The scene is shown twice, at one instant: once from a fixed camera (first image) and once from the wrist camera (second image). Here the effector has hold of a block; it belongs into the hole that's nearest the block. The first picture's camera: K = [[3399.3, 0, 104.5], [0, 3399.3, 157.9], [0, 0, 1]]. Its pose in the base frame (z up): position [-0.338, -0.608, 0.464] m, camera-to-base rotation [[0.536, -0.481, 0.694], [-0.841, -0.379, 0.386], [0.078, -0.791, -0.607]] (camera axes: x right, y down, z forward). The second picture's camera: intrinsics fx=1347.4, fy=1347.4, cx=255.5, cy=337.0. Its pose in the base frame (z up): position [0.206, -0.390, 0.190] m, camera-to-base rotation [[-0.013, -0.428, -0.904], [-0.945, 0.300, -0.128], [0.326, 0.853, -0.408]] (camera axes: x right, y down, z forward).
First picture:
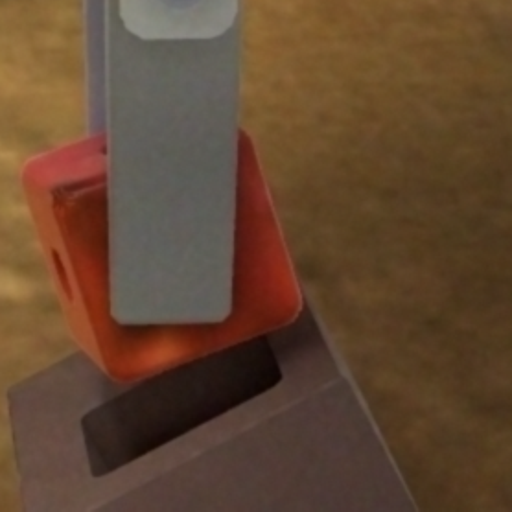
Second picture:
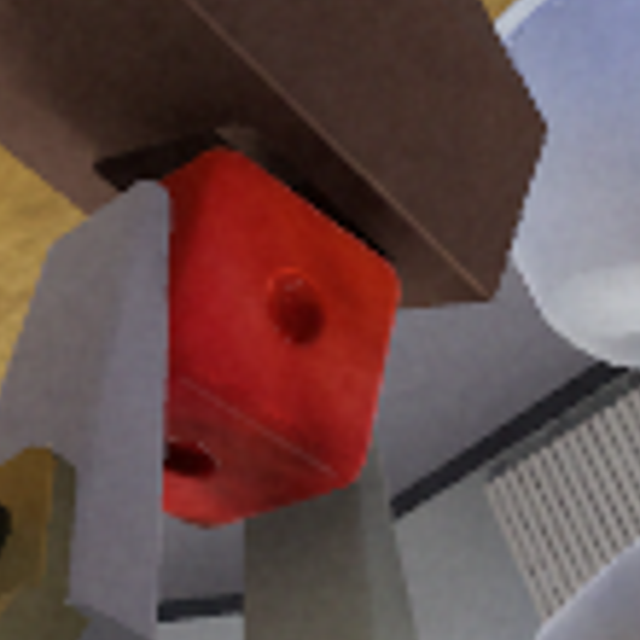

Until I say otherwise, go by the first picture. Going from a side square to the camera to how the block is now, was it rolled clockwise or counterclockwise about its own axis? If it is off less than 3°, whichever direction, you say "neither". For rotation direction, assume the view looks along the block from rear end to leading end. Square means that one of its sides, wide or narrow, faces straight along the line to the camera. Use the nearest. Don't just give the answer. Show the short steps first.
Across its leading end, its midline runs from [96, 369] to [282, 299]
Square to the camera, that would run from [94, 365] to [285, 303]
So it's rolled about 9° counterclockwise
=> counterclockwise
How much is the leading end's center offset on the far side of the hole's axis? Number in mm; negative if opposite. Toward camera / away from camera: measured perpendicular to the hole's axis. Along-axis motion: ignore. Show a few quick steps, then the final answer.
The first picture: leading end at [189, 334], hole at [178, 399]
The second picture: leading end at [241, 246], hole at [241, 214]
Let g be the gap along the axis, d the offset away from the first picture's camera, and s the offset to the right in the first picture
s ≈ 6.7 mm
In the first picture it looks 8.5 mm out along the axis: 0.95 g + 0.3 d = 8.5
In the second picture it looks 1.7 mm across the axis (right is positive): -0.84 d + 0.54 s = 1.7
Solving: g = 8.2 mm, d = 2.3 mm
=> 2.3
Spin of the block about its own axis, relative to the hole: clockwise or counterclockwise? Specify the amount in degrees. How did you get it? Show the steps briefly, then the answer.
Across its leading end, its midline runs from [96, 369] to [282, 299]
Matched to the hole, that would run from [94, 365] to [285, 303]
So it's rolled about 9° counterclockwise
=> 9° counterclockwise
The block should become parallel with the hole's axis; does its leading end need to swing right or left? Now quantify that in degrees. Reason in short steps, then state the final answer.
Leading end at [189, 334]
10 mm back along its center line: [171, 278]
If it were straight, that would be at [161, 282]
The difference has a component of 10.8 px right
At about 6.12 px/mm, that's 10.8 / 6.12 = 1.8 mm
Its rear end leans asin(1.8 / 10) = 10° that way, so its leading end points left
=> 10° right
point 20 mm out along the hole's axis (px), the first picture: [122, 296]
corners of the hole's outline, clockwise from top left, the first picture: [79, 416], [260, 321], [284, 381], [92, 481]
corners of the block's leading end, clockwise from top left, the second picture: [80, 225], [225, 131], [409, 269], [254, 340]
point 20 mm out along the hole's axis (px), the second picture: [192, 332]
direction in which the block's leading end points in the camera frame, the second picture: [0.22, -0.82, 0.53]
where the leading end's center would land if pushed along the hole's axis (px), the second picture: [261, 198]
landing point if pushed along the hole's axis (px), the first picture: [212, 376]
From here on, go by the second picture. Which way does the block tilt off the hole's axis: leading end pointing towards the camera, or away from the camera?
away
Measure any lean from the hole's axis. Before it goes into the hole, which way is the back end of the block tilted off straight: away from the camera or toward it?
The back end is tilted 9° toward the camera.
